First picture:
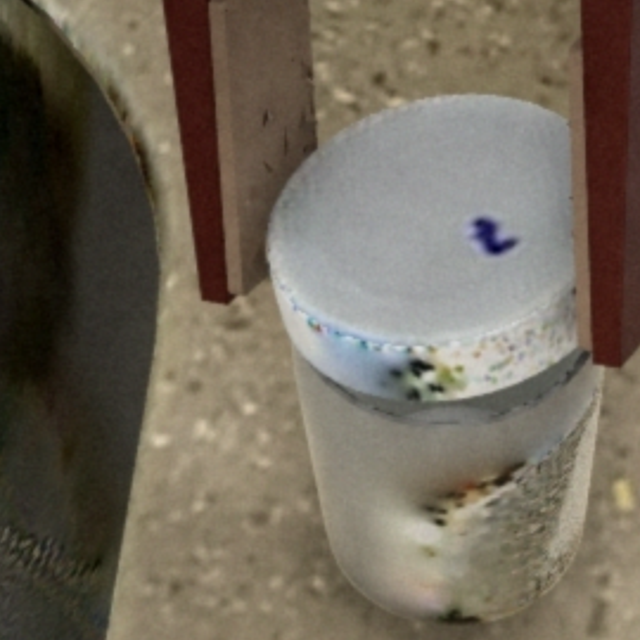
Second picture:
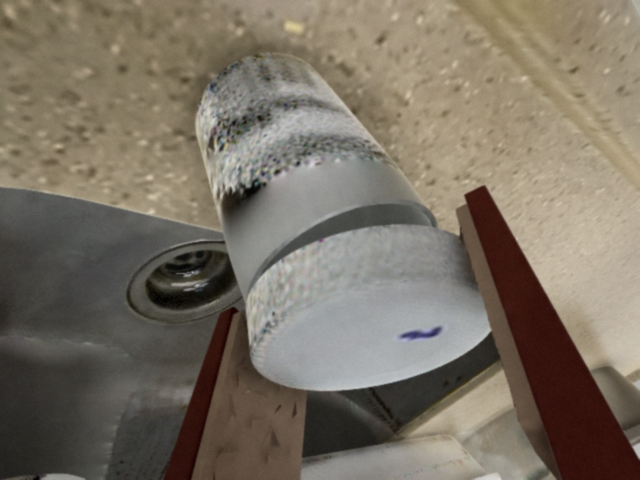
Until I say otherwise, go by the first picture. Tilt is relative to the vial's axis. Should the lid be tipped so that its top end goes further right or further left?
right
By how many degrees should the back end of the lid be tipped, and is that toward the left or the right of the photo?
9°, toward the right.
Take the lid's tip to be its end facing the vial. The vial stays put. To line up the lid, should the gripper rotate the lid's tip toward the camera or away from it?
Rotate the tip 10° away from the camera.
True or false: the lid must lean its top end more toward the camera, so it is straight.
True
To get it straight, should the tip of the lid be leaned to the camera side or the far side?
Lean it 10° to the far side.
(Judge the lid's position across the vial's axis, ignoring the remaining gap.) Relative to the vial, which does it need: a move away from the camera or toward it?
away
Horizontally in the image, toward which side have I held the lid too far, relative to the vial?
The right.
